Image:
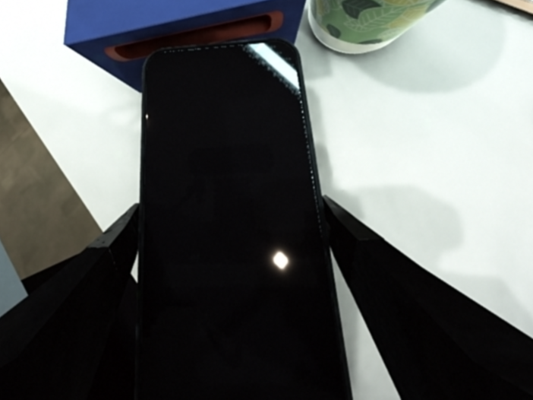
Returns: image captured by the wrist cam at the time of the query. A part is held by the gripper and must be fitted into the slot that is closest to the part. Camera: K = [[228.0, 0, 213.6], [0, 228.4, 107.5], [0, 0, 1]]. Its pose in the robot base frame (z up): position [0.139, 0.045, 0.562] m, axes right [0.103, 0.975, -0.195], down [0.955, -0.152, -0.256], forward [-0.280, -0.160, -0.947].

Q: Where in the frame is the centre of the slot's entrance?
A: (190, 39)
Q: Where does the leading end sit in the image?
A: (218, 45)
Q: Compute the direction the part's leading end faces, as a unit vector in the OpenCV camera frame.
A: [-0.05, -0.97, 0.24]
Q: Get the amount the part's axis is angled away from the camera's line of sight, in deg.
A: 61
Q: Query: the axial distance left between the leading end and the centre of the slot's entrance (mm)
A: 3.7
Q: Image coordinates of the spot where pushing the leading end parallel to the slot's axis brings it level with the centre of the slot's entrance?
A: (217, 39)
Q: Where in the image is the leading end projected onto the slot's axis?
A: (191, 45)
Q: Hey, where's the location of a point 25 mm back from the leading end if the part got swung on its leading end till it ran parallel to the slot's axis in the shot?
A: (223, 89)
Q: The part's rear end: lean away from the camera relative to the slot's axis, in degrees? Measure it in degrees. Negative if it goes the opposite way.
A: 3
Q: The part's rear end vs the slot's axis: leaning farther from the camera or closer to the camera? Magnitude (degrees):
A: 3 deg farther
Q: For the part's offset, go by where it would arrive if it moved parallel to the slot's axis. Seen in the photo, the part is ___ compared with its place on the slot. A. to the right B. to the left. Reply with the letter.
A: A
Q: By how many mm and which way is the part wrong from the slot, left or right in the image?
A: 14.3 mm right
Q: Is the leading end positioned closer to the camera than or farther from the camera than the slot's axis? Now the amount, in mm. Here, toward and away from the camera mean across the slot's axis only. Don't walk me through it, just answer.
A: 2.4 mm farther
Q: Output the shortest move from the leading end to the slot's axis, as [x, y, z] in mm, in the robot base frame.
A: [0.0, -13.6, 4.9]
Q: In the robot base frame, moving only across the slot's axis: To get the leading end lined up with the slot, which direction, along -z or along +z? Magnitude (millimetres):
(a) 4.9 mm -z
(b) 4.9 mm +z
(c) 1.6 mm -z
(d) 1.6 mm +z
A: b
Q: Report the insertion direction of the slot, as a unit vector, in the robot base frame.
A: [-1.00, 0.00, 0.00]
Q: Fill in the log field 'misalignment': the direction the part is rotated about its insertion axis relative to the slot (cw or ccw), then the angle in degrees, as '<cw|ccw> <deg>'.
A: cw 6
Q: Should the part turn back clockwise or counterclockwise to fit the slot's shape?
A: counterclockwise
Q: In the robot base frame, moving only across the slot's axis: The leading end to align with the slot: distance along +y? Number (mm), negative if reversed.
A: -13.6
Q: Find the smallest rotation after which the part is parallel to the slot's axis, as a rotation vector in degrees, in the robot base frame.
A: [0, -2, 3]
